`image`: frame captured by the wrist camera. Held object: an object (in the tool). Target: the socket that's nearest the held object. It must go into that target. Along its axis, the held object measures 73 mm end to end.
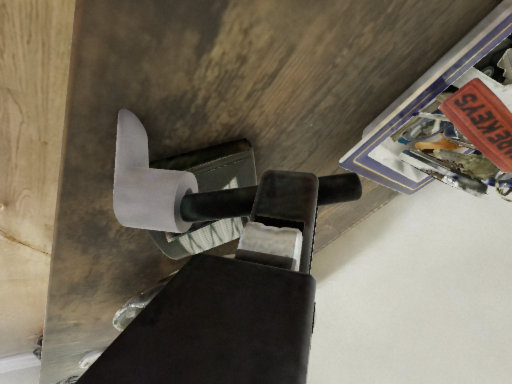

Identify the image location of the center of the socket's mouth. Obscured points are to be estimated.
(187, 202)
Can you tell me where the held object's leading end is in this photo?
(183, 208)
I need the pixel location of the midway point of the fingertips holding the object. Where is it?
(289, 186)
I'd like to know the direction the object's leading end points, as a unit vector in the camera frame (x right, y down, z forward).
[-0.98, 0.13, 0.15]
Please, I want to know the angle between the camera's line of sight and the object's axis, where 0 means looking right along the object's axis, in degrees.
65 degrees
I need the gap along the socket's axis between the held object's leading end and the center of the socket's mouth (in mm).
1.9 mm
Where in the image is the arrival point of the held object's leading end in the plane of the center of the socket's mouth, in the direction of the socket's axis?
(179, 208)
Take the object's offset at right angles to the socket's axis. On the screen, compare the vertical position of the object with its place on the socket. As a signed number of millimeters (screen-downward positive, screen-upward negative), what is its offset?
+3.1 mm
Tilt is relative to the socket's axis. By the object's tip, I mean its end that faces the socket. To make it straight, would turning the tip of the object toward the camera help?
Yes
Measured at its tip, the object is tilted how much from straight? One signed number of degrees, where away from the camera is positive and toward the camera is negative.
+3°
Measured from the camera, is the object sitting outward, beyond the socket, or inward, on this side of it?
Inward
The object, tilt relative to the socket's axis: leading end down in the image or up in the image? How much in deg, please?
down, 13 degrees
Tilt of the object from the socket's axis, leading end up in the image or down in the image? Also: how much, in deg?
down, 13 degrees
